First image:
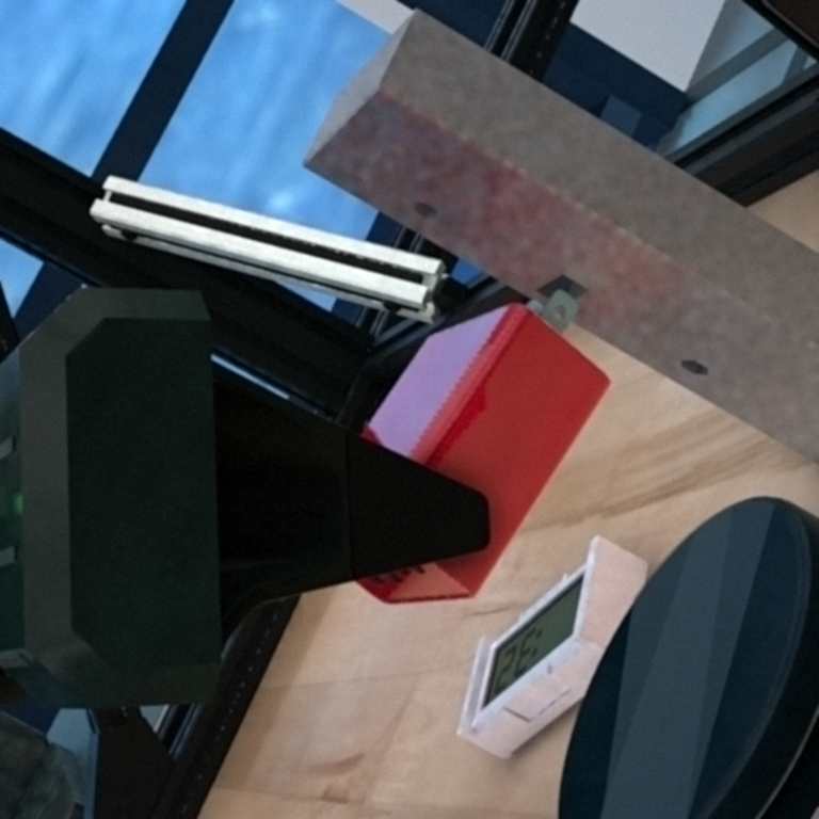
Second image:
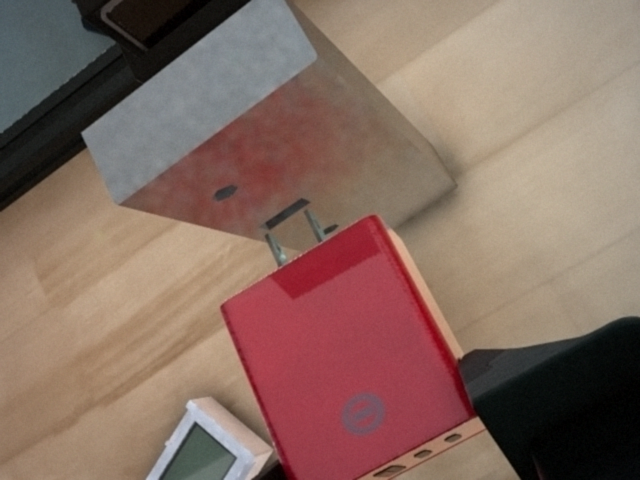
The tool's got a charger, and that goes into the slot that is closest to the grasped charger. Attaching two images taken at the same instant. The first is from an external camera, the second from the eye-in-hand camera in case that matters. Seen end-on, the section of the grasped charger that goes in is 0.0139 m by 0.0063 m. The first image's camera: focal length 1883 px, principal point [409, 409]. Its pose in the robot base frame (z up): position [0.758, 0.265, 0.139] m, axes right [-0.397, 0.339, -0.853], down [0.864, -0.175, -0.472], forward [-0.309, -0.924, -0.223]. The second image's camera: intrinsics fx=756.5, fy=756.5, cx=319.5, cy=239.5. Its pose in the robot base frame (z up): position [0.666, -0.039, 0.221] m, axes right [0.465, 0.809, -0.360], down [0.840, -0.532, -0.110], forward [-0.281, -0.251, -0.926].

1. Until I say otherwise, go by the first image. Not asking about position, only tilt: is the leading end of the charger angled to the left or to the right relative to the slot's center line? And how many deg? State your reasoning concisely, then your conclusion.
Leading end at [555, 301]
30 mm back along its center line: [483, 410]
If it were straight, that would be at [502, 422]
The difference has a component of 22.2 px to the left
At about 4.75 px/mm, that's 22.2 / 4.75 = 4.7 mm
Its rear end leans asin(4.7 / 30) = 9° that way, so its leading end points to the right
=> right, 9°
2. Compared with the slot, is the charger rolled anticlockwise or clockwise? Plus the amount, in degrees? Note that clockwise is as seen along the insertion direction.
clockwise, 4°
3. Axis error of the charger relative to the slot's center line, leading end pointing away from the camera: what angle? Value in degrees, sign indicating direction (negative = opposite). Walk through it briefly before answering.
If it were straight, the charger would be seen about 67° from end-on
It's seen about 65° from end-on
Its rear end leans 67 - 65 = 2° nearer to the camera, so its leading end points further from the camera
=> 2
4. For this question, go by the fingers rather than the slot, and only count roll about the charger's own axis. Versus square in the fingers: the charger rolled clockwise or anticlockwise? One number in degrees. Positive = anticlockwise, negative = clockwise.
-2
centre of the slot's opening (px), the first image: [562, 290]
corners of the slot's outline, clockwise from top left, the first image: [534, 290], [562, 274], [590, 290], [562, 306]
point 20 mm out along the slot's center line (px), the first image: [527, 369]
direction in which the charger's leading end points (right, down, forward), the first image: [0.53, -0.78, 0.34]
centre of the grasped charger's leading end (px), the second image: [289, 224]
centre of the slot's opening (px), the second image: [285, 214]
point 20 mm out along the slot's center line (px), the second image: [318, 276]
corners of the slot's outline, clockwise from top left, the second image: [258, 227], [301, 197], [311, 201], [269, 230]
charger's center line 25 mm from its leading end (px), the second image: [325, 301]
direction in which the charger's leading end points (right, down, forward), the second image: [-0.40, -0.81, 0.43]
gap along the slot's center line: 3.2 mm
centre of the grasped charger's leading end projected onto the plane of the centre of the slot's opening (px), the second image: [284, 214]
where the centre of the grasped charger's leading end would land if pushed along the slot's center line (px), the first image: [560, 289]
